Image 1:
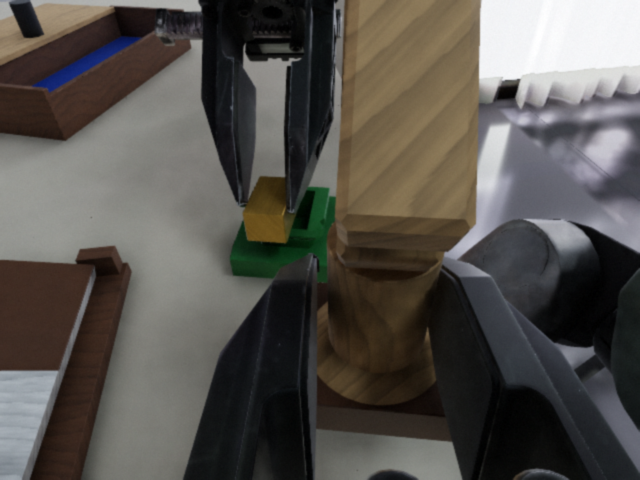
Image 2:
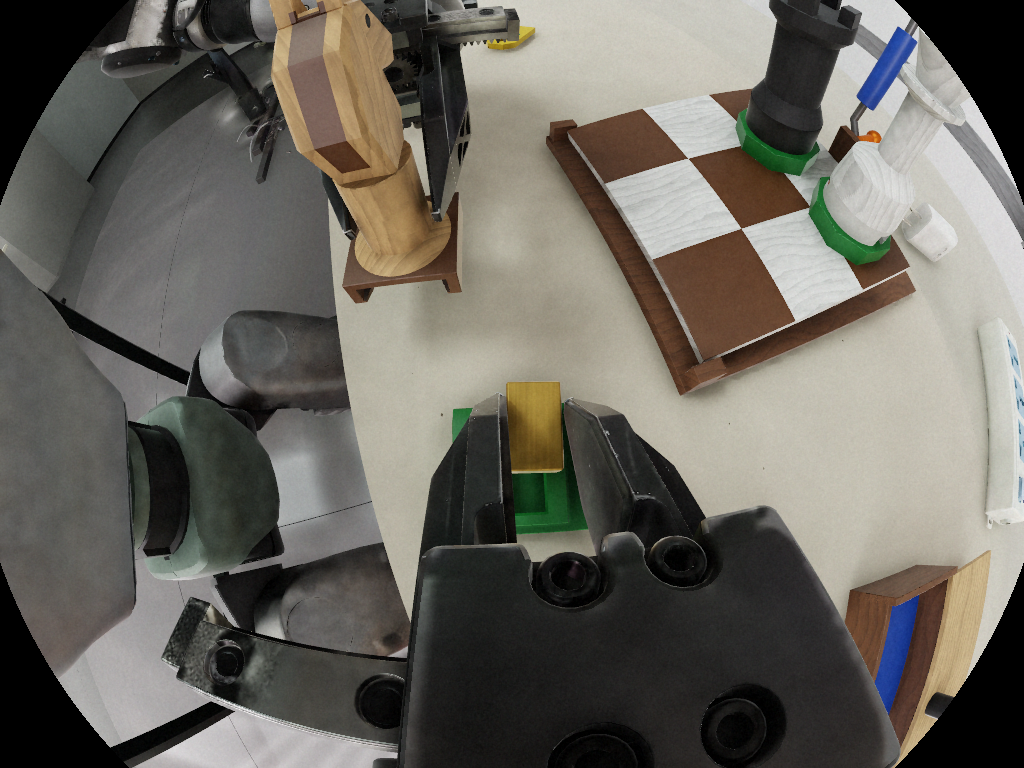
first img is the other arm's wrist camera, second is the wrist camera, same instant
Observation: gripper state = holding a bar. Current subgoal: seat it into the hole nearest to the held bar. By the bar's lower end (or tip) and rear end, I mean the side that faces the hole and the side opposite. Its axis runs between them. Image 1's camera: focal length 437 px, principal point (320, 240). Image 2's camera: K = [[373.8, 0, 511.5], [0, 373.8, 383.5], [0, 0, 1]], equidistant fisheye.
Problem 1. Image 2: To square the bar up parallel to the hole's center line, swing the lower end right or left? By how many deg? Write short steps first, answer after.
Lower end at (532, 432)
10 mm back along its center line: (533, 427)
If it were straight, that would be at (532, 426)
The difference has a component of 1.0 px right
At about 3.42 px/mm, that's 1.0 / 3.42 = 0.3 mm
Its rear end leans asin(0.3 / 10) = 2° that way, so its lower end points left
So: 2° right

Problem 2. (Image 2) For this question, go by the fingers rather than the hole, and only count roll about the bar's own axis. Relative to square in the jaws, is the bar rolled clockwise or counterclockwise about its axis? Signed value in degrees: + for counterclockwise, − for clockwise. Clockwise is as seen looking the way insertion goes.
-3

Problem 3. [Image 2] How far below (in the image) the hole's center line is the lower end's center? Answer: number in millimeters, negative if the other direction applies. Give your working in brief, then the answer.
Lower end at (532, 432), hole at (518, 473)
Gap along the axis ≈ 1.9 mm
Pushed straight in, it lands at (532, 433)
Its miss has a component of 39.7 px up in the image
Scale that way ≈ 3.09 px/mm
Offset = 39.7 / 3.09 = 12.8 mm
So: -12.8

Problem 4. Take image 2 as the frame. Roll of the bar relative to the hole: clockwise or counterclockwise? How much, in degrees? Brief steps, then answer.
Across its lower end, its midline runs from (507, 432) to (557, 431)
Matched to the hole, that would run from (507, 433) to (557, 431)
So it's rolled about 2° clockwise
So: 2° clockwise

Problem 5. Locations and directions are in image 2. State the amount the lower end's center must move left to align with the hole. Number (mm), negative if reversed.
4.3
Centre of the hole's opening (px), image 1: (291, 208)
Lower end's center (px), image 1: (274, 222)
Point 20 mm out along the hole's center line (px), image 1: (288, 168)
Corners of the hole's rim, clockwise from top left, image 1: (277, 188), (315, 190), (307, 229), (264, 227)
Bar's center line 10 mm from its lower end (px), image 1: (271, 202)
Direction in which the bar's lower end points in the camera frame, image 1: [0.04, 0.76, 0.65]
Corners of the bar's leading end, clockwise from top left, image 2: (506, 393), (555, 392), (558, 472), (507, 473)
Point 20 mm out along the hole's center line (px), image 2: (517, 468)
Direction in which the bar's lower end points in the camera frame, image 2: [0.00, 0.27, 0.96]
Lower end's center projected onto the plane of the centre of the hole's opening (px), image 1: (274, 226)
